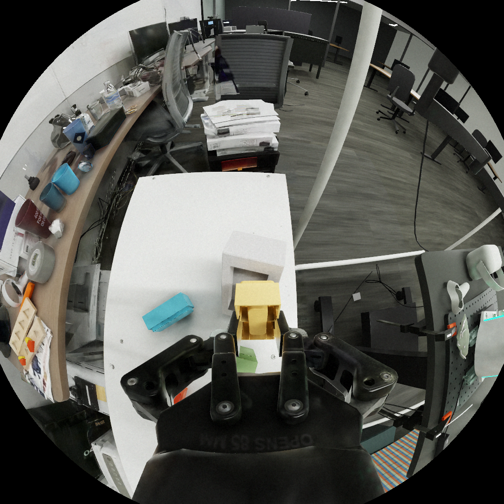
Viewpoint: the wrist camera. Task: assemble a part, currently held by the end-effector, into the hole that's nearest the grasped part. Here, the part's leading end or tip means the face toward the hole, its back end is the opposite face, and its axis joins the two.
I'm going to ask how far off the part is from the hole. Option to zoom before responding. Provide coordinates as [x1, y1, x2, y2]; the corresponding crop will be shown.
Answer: [220, 250, 350, 380]
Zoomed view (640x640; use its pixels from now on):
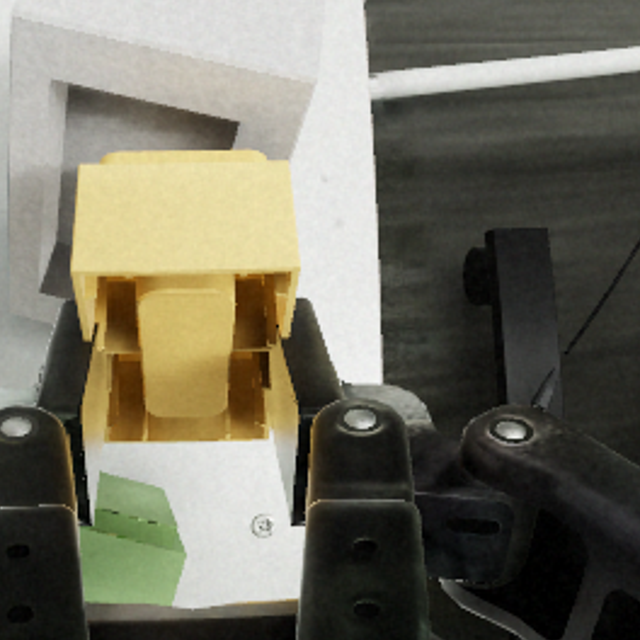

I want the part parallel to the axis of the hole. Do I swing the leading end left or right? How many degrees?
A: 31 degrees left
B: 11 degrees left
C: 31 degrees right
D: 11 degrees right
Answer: D

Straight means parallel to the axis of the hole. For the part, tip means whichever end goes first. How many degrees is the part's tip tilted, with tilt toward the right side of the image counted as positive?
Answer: -11°

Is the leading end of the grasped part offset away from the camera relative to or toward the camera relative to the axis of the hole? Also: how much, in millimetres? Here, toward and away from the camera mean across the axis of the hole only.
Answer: Toward, 2.9 mm

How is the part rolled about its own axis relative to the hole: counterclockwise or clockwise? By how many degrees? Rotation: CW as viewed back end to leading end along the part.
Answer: Counterclockwise, 8 degrees

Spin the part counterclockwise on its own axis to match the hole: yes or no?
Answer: No

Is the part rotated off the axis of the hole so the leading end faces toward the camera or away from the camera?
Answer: Toward

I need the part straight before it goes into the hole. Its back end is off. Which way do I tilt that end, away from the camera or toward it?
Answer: Toward the camera.
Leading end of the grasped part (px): (184, 253)
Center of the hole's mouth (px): (126, 221)
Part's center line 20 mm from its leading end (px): (185, 352)
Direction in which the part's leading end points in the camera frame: [0.00, -0.66, 0.75]
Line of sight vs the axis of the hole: 53 degrees
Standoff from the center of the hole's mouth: 6.2 mm
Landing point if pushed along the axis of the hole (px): (190, 227)
